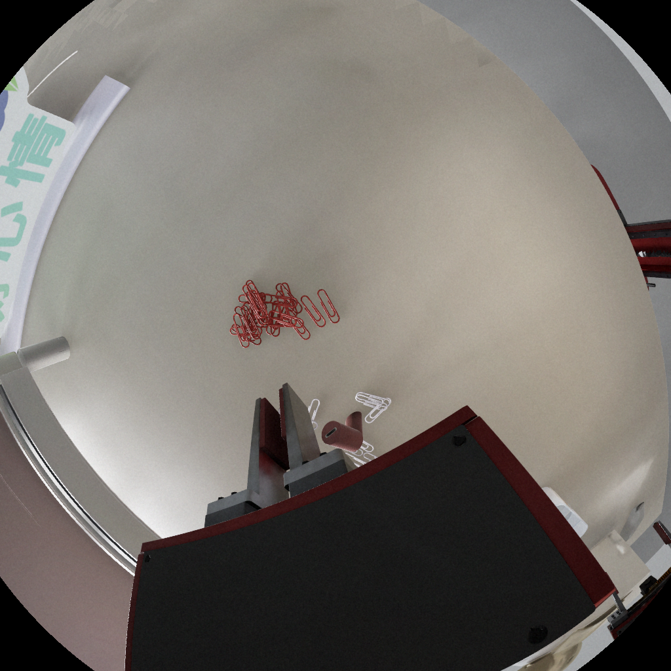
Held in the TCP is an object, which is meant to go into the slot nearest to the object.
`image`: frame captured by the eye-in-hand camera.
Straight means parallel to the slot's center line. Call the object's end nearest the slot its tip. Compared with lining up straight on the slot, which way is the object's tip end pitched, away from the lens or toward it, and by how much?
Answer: Toward the lens, 17°
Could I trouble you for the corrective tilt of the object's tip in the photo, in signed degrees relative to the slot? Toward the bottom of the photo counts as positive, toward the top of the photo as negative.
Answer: -4°
